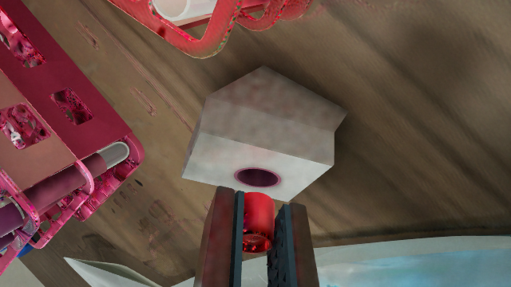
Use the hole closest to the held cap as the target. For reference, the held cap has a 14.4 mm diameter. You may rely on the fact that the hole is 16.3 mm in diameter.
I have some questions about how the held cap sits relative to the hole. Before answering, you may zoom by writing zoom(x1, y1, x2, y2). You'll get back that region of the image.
zoom(180, 100, 360, 280)
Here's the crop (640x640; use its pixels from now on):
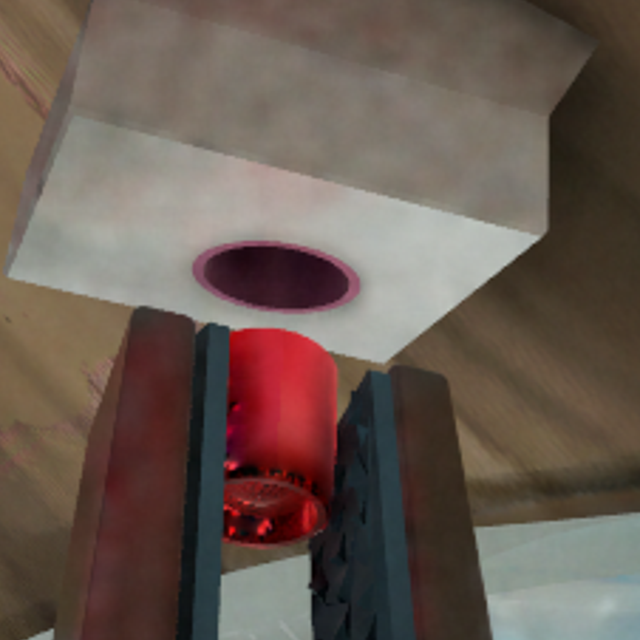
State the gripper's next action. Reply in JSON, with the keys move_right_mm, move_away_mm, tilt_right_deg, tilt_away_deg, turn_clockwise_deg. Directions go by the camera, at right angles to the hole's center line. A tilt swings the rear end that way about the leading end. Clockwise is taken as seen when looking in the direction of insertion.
{"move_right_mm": -0.1, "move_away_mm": 7.4, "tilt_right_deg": -3, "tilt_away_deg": 15, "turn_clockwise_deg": 0}
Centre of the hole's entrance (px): [276, 279]
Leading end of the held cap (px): [266, 369]
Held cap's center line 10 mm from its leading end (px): [261, 454]
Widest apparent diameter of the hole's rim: 147 px
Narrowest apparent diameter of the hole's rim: 61 px
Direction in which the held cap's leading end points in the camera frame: [0.05, -0.71, 0.70]
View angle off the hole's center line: 66°
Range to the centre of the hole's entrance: 14.8 cm
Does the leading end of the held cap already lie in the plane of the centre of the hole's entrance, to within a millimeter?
No
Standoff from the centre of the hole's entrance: 13.4 mm
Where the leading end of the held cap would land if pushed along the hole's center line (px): [280, 250]
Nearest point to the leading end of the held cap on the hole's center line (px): [262, 393]
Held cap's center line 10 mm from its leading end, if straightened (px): [255, 465]
